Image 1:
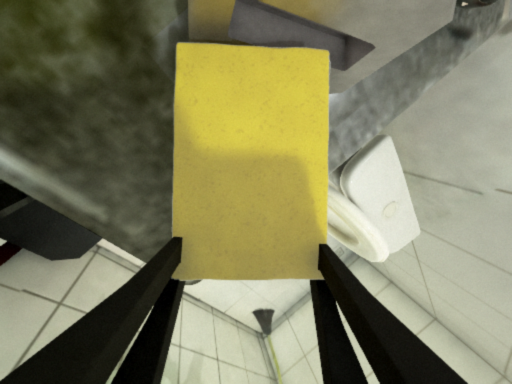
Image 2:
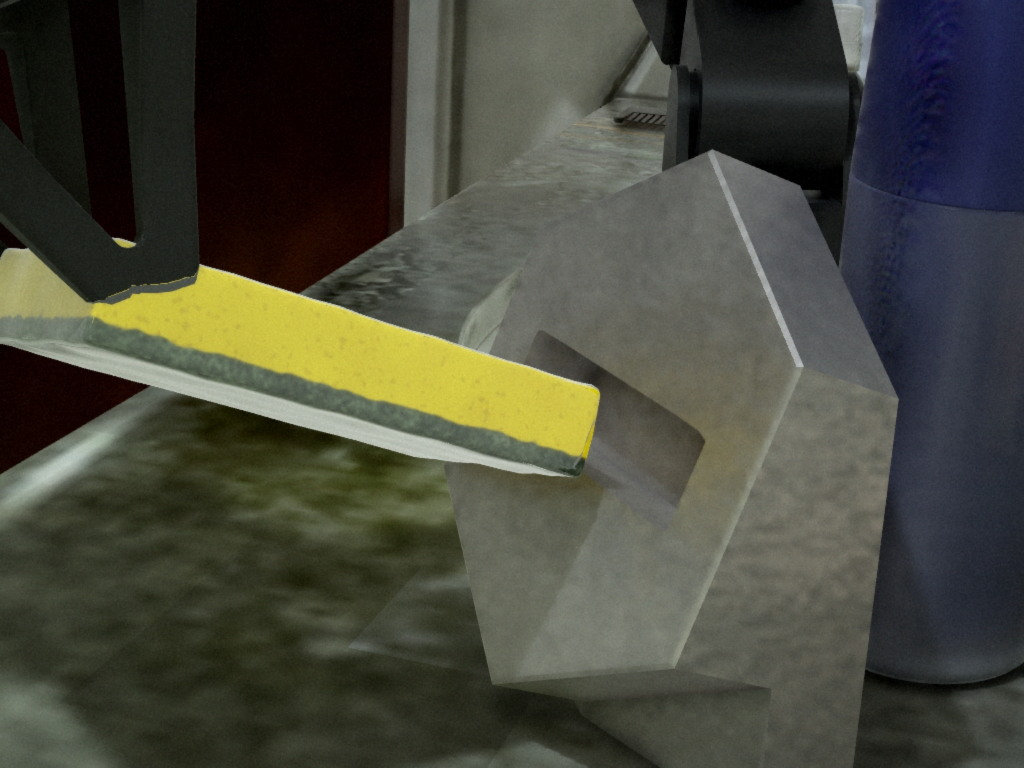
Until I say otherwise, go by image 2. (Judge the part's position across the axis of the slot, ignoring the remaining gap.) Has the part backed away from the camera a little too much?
Yes
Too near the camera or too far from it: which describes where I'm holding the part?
Too far from it.
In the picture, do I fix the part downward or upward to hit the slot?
Fix it upward in the picture.
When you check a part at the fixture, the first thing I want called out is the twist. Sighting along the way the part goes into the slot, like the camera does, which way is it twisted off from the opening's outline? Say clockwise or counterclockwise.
counterclockwise
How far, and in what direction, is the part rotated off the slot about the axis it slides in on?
17 degrees counterclockwise
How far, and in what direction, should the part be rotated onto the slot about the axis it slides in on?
17 degrees clockwise
